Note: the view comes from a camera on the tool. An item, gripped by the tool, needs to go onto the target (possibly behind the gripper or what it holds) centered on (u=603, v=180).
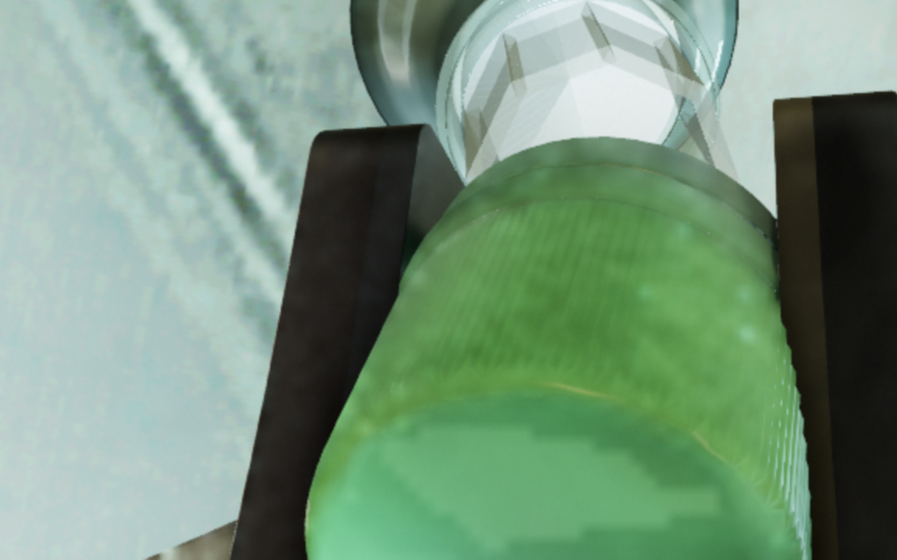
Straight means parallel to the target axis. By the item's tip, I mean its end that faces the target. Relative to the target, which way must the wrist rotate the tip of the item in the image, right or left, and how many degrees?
Left, 18 degrees

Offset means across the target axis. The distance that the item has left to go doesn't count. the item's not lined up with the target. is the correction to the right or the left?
to the right

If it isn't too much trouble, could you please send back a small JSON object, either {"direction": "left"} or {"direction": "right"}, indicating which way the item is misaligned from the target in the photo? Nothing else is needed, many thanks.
{"direction": "left"}

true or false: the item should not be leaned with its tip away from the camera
false

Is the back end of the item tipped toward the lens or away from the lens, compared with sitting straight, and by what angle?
Away from the lens, 8°

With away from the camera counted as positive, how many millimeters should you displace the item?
-2.4 mm

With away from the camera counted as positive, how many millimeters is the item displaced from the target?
2.4 mm
